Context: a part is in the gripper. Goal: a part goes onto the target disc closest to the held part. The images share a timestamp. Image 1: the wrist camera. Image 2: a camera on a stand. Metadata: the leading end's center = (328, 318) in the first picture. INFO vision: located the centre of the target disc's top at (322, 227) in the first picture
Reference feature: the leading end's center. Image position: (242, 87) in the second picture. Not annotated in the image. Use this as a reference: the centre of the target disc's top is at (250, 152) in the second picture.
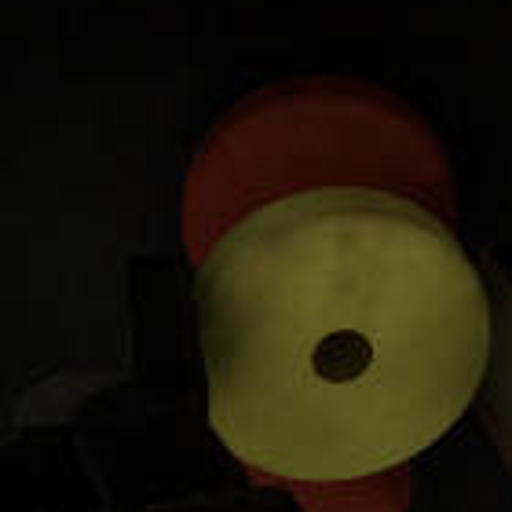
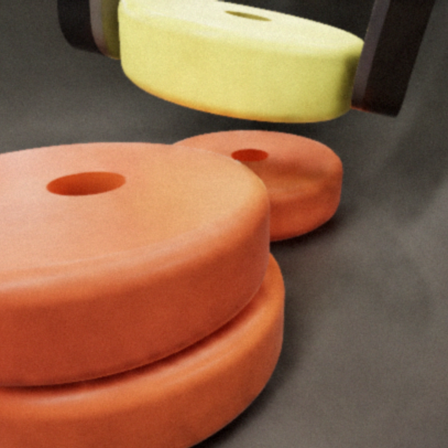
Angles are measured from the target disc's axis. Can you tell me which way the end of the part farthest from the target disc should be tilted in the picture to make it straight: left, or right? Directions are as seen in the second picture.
Left

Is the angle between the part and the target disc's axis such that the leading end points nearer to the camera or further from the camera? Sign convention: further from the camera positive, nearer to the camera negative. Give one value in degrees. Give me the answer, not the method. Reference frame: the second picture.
3

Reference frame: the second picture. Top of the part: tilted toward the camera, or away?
Toward

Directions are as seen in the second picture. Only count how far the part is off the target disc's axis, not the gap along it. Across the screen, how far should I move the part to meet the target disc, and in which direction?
1.3 mm to the right

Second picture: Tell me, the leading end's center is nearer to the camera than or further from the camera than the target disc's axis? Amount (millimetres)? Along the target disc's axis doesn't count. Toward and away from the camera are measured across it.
6.6 mm nearer

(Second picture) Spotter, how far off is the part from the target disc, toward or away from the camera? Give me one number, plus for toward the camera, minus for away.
+6.6 mm
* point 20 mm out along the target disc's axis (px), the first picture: (328, 295)
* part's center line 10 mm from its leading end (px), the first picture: (343, 358)
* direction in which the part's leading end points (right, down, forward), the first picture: [-0.04, -0.35, 0.93]
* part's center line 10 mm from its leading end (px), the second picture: (249, 18)
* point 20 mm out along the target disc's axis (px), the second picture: (249, 37)
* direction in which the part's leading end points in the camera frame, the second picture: [-0.17, 0.80, 0.58]
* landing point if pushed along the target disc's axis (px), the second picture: (243, 163)
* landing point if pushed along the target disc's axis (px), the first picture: (324, 272)
